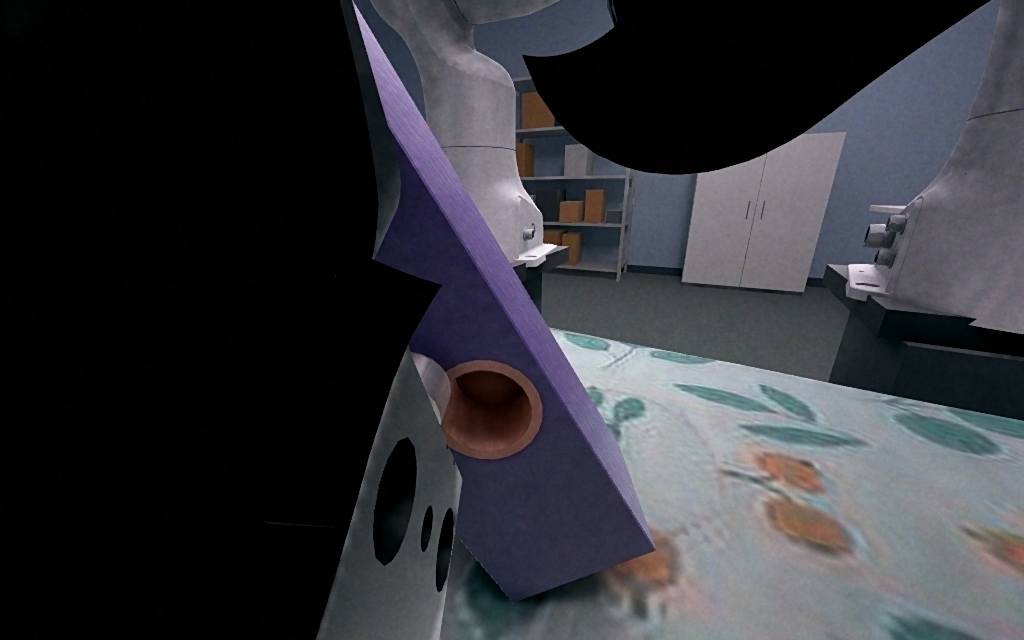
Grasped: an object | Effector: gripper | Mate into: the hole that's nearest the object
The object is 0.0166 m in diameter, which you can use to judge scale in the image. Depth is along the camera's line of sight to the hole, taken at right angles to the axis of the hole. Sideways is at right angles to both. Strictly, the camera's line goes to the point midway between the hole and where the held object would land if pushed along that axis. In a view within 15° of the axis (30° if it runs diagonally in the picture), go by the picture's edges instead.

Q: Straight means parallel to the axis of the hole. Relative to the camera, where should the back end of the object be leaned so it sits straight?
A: Toward the camera
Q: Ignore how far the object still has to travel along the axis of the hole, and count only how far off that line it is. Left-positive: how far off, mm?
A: 17 mm
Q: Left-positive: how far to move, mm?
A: -17 mm
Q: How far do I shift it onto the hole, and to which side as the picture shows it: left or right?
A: 17 mm to the right
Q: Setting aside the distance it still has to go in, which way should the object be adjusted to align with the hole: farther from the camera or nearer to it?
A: Farther
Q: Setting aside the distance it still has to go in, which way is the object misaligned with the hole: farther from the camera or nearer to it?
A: Nearer
